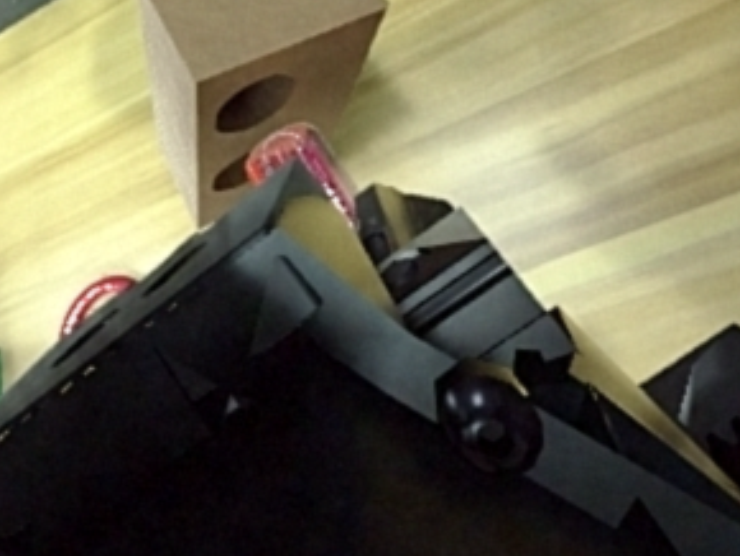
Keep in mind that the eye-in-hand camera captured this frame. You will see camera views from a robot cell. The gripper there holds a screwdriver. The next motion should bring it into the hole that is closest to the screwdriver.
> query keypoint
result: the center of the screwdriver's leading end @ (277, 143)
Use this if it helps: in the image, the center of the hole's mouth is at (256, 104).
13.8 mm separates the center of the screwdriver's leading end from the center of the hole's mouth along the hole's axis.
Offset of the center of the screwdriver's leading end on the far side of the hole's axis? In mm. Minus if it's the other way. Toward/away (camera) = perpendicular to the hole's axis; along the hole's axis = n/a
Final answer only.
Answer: -2
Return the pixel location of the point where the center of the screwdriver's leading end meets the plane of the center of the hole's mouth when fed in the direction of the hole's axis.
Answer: (253, 103)
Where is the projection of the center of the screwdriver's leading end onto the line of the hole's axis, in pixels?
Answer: (280, 144)
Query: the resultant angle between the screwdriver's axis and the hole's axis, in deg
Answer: 0°
